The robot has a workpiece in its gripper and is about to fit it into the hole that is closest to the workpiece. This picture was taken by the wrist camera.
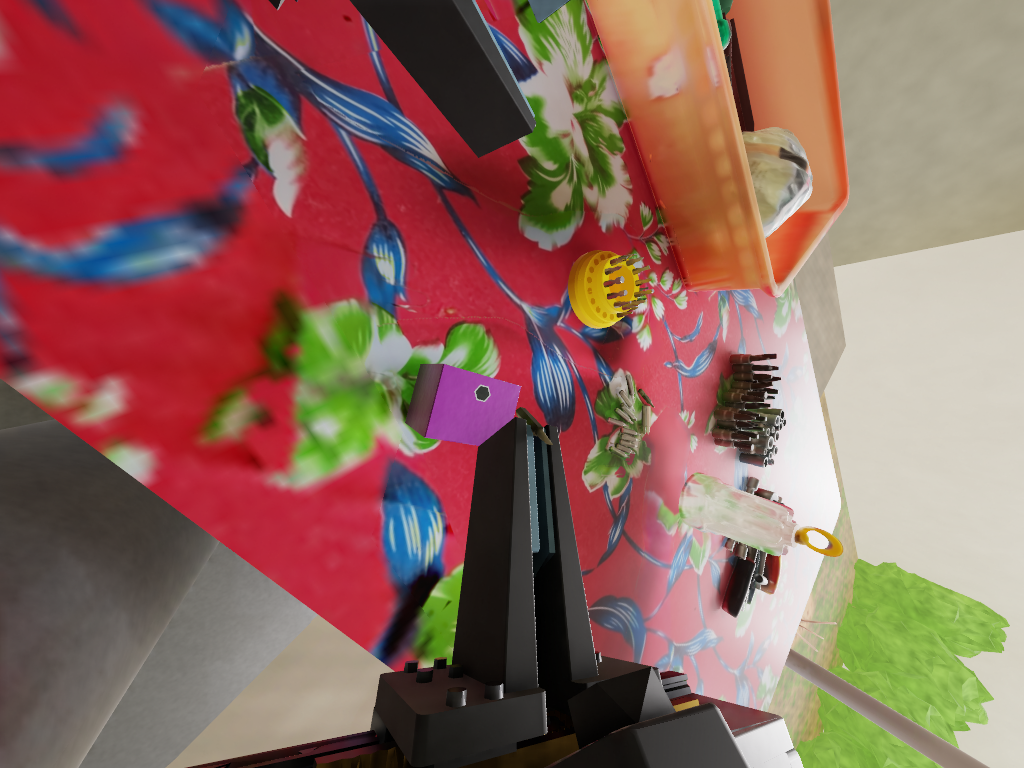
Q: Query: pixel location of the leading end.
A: [520, 411]

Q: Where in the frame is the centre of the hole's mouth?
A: [482, 393]

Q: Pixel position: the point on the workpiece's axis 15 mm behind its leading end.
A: [536, 429]

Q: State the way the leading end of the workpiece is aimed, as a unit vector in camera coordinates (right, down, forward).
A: [-0.33, -0.32, 0.89]

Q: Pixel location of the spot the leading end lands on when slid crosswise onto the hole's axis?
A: [518, 399]

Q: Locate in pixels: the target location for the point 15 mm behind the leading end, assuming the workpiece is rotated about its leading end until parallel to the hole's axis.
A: [544, 417]

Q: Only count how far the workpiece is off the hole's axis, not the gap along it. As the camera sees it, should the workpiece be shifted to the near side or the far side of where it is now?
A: the near side

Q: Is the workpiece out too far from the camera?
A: Yes

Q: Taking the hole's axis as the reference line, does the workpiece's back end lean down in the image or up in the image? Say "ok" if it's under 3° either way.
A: Down

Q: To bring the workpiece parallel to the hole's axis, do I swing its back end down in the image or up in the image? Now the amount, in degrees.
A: 18° up

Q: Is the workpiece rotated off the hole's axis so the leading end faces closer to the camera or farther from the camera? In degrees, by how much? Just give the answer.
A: 6° farther

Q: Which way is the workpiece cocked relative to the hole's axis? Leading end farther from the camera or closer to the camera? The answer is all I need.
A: Farther
